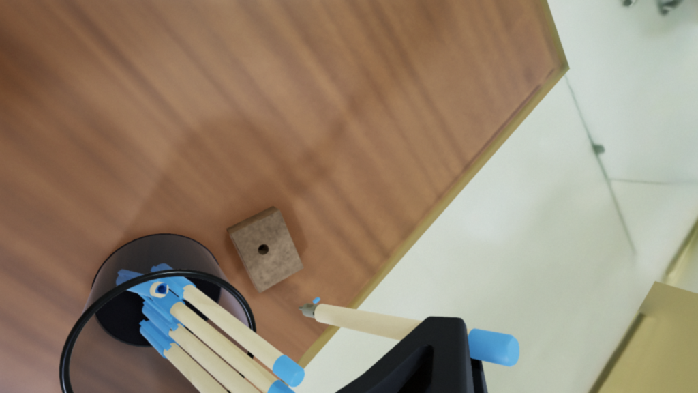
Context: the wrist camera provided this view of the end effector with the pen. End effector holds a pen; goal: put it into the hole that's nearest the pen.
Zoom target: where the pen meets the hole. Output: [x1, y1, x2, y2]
[210, 220, 360, 370]
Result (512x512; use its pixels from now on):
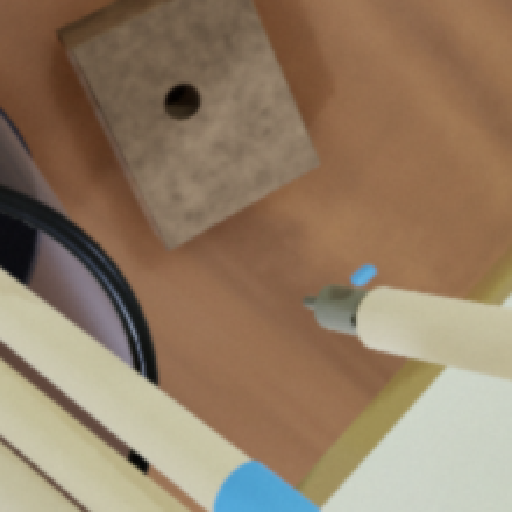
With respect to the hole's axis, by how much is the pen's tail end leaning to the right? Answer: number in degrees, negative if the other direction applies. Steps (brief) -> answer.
Leading end at (305, 300)
30 mm back along its center line: (427, 324)
If it were straight, that would be at (383, 389)
The difference has a component of 51.5 px to the right
At about 6.74 px/mm, that's 51.5 / 6.74 = 7.6 mm
Its tail end leans asin(7.6 / 30) = 15° that way, so its leading end points to the left
=> 15
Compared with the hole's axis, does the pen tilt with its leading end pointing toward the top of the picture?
no
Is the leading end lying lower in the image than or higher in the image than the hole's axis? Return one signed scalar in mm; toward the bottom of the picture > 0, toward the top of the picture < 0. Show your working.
Leading end at (305, 300), hole at (182, 102)
Gap along the axis ≈ 91.2 mm
Pushed straight in, it lands at (154, 130)
Its miss has a component of 23.4 px toward the bottom of the picture
Scale that way ≈ 4.36 px/mm
Offset = 23.4 / 4.36 = 5.4 mm
=> 5.4
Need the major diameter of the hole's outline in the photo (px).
38 px
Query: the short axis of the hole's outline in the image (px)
34 px
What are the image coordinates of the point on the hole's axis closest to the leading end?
(342, 260)
